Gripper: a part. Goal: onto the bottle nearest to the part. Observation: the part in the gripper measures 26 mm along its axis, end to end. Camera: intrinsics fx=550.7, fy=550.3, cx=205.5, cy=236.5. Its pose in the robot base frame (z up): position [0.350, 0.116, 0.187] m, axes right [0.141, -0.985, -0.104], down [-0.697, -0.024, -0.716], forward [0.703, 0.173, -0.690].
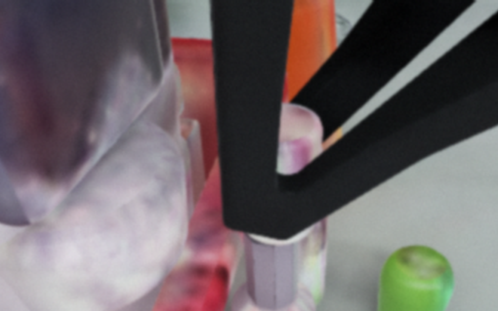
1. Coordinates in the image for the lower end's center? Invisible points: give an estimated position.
(277, 221)

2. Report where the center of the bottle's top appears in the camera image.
(270, 227)

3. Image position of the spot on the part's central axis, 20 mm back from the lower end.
(278, 147)

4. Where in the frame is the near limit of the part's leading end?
(278, 247)

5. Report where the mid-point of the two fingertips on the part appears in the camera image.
(250, 200)

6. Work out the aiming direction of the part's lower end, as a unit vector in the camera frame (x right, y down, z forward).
[0.07, 0.72, 0.69]

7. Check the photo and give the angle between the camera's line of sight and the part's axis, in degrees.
47.8 deg

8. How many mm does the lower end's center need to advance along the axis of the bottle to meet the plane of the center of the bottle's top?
3 mm

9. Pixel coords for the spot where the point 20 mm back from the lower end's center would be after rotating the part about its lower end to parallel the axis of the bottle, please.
(275, 148)

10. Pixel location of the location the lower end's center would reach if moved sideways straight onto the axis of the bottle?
(270, 219)

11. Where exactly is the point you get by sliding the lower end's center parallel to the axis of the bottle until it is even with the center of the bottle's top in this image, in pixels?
(277, 229)

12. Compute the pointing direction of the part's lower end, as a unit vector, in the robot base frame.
[-0.01, 0.03, -1.00]

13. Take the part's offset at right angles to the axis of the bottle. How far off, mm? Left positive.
-2 mm

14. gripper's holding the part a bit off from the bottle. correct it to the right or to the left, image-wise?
to the left

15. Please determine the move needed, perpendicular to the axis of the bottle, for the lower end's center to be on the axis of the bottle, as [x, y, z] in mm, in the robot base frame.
[0.7, 1.7, 0.0]

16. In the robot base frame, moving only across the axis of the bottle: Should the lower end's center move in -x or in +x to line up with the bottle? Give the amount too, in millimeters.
+x, 1 mm

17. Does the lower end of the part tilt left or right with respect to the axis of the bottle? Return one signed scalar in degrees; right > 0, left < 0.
-1.6

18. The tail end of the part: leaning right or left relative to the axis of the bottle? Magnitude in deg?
Right, 1.6 deg

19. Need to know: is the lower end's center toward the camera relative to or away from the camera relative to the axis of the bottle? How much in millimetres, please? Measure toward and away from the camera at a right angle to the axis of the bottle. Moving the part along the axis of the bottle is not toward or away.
Toward, 1 mm

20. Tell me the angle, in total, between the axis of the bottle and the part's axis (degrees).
1.7 deg
